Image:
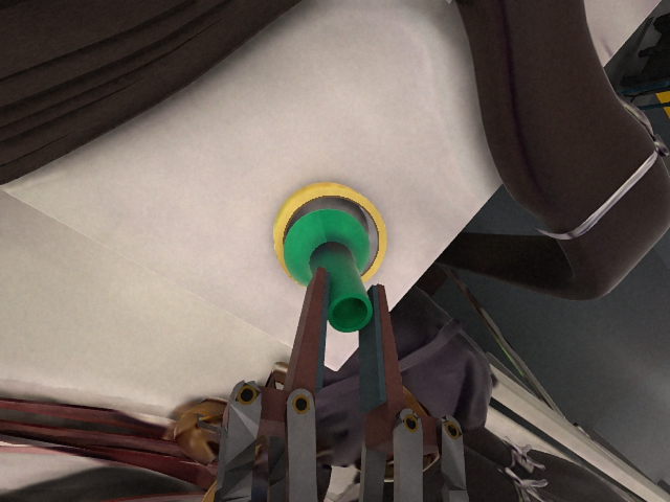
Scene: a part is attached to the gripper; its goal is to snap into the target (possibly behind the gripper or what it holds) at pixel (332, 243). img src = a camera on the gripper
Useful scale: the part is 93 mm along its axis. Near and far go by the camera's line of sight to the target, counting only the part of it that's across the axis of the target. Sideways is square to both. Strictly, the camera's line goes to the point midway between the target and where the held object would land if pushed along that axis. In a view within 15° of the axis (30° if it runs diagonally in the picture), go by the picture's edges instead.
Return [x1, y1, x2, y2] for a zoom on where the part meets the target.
[230, 130, 440, 340]
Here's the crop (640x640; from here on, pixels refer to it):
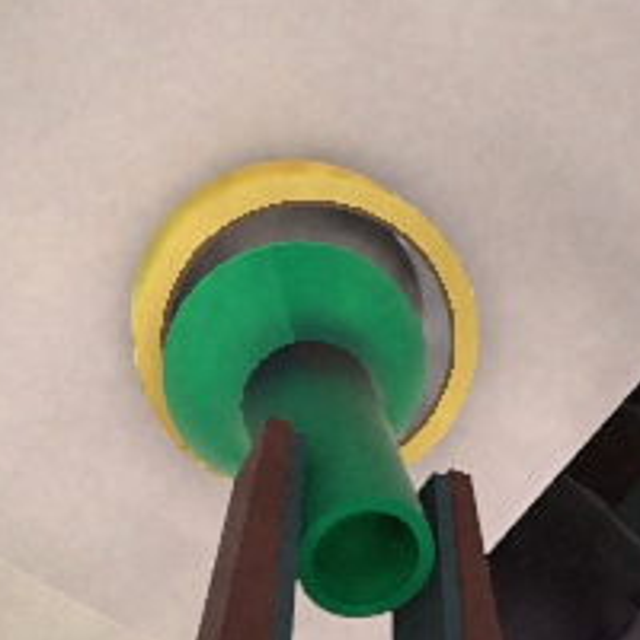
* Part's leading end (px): [296, 370]
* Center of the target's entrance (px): [313, 345]
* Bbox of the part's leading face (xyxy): [162, 240, 424, 487]
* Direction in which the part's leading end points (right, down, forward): [-0.15, -0.34, 0.93]

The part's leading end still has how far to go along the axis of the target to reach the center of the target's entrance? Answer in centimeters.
Can't tell exactly at this size: about 0.60 to 3.00 cm. A closer look would help.
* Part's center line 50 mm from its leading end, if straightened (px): [329, 444]
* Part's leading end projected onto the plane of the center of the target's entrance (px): [291, 359]

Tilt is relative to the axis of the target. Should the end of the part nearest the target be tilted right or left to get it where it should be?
left

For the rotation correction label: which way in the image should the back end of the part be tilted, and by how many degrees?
Right, 2.0°

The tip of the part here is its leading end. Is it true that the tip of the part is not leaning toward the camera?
No

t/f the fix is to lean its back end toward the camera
true
